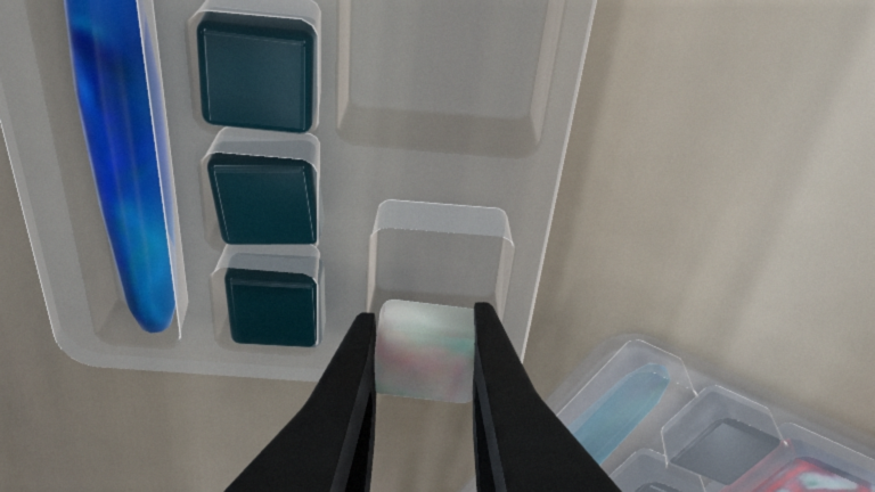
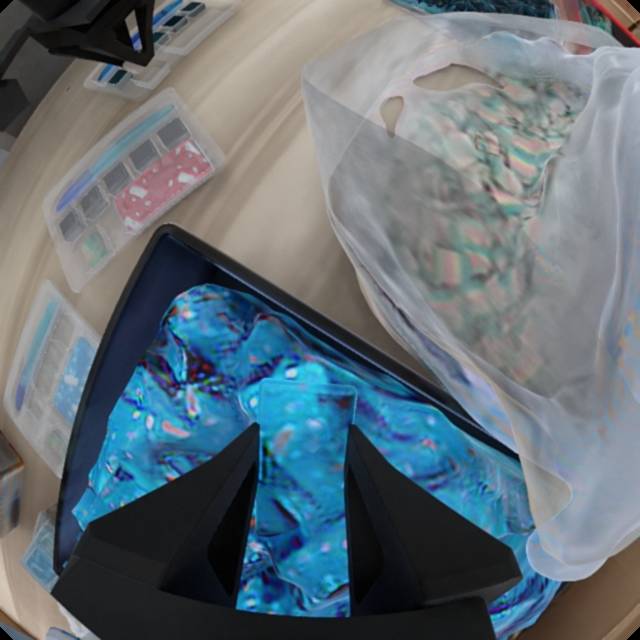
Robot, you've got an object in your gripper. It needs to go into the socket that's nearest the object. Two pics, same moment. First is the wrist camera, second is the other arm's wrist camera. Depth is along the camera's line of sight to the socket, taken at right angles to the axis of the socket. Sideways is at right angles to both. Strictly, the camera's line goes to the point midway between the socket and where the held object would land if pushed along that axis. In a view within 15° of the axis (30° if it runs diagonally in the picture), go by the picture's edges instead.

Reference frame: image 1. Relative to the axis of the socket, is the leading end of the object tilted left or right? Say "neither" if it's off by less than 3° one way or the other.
neither

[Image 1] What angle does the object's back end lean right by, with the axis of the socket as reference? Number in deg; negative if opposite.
0

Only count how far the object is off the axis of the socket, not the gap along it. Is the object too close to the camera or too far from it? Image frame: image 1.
Too far

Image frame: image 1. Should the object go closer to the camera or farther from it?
Closer

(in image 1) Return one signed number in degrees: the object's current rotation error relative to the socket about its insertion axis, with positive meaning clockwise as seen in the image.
4

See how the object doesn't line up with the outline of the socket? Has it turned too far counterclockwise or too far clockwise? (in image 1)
clockwise

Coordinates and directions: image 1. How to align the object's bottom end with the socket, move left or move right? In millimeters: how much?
Right, 2 mm

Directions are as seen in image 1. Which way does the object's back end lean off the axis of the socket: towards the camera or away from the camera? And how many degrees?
0°
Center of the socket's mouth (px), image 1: (438,286)
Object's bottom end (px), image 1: (429,334)
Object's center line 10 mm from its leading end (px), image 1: (428,370)
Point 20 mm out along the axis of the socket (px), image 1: (436,354)
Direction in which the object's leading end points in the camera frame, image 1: [0.01, -0.61, 0.79]
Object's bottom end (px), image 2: (139,65)
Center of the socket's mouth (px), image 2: (148,69)
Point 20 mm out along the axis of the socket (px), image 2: (138,56)
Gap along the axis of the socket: 11 mm
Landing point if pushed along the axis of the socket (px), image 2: (144,72)
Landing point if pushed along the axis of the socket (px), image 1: (430,299)

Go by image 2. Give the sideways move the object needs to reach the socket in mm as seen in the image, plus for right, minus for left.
+4 mm

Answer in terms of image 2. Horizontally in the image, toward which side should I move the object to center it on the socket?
The right.
